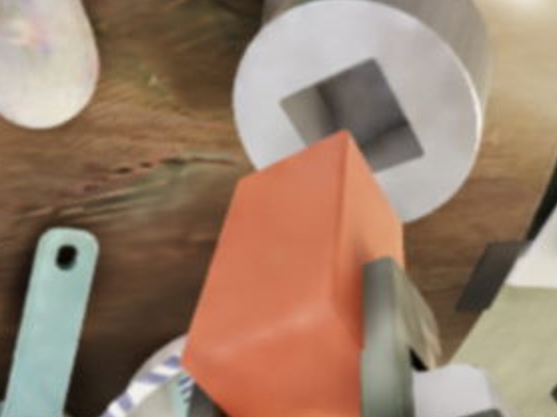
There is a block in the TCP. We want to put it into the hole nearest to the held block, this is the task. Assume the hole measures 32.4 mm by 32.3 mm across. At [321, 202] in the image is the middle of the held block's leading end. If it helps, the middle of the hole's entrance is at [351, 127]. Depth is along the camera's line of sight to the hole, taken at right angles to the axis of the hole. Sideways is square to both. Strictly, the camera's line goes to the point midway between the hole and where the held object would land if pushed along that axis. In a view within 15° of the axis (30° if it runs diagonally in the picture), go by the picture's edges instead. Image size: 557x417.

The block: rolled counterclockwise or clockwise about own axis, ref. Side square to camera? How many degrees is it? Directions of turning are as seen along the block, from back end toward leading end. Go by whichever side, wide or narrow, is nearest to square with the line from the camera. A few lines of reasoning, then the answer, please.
Across its leading end, its midline runs from [269, 224] to [376, 178]
Square to the camera, that would run from [260, 194] to [382, 210]
So it's rolled about 35° counterclockwise
=> counterclockwise, 35°

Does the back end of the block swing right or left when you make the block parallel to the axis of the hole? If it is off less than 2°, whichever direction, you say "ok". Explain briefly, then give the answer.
Leading end at [321, 202]
50 mm back along its center line: [301, 353]
If it were straight, that would be at [249, 359]
The difference has a component of 43.9 px right
At about 5.49 px/mm, that's 43.9 / 5.49 = 8.0 mm
Its back end leans asin(8.0 / 50) = 9° that way, so its leading end points left
=> left

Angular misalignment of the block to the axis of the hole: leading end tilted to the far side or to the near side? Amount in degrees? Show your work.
Leading end at [321, 202]
50 mm back along its center line: [301, 353]
If it were straight, that would be at [249, 359]
The difference has a component of 21.8 px to the near side
At about 3.33 px/mm, that's 21.8 / 3.33 = 6.5 mm
Its back end leans asin(6.5 / 50) = 7° that way, so its leading end points to the far side
=> far side, 7°

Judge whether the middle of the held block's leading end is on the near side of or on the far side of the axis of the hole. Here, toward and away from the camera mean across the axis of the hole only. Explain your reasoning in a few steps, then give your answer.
Leading end at [321, 202], hole at [351, 127]
Gap along the axis ≈ 39.6 mm
Pushed straight in, it lands at [358, 121]
Its miss has a component of 8.6 px to the near side
Scale that way ≈ 3.04 px/mm
Offset = 8.6 / 3.04 = 2.8 mm
=> near side

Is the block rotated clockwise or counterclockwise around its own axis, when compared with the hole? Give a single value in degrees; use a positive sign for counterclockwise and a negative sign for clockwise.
-1

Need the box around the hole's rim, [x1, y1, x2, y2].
[277, 55, 426, 188]

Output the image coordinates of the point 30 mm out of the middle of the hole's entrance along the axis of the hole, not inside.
[324, 186]

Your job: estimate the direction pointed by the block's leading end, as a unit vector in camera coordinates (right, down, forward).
[0.07, -0.62, 0.78]

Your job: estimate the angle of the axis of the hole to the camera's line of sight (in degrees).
32°

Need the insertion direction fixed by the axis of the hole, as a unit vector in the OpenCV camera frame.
[0.26, -0.65, 0.72]
